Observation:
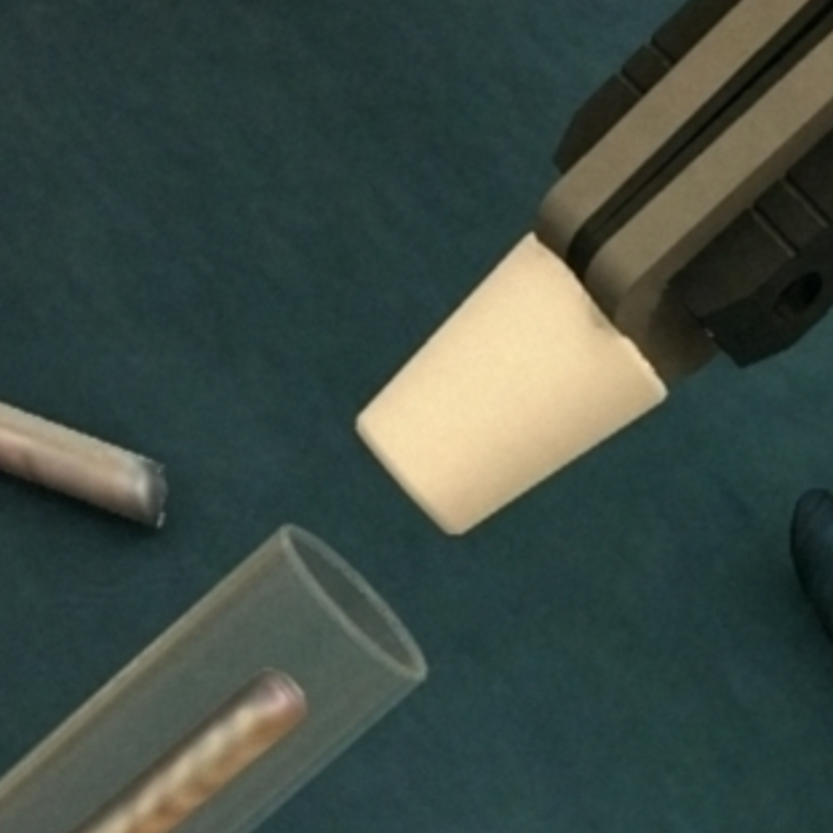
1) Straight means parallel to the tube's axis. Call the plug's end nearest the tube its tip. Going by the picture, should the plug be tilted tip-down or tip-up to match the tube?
tip-down

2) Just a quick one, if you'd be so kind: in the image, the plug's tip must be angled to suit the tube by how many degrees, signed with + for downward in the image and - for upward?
+2°

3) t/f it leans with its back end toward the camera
false

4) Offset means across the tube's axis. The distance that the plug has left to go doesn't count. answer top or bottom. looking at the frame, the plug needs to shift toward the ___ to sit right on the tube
bottom

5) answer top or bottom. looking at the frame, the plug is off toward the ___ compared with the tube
top

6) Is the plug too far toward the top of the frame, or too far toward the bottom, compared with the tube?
Too far toward the top
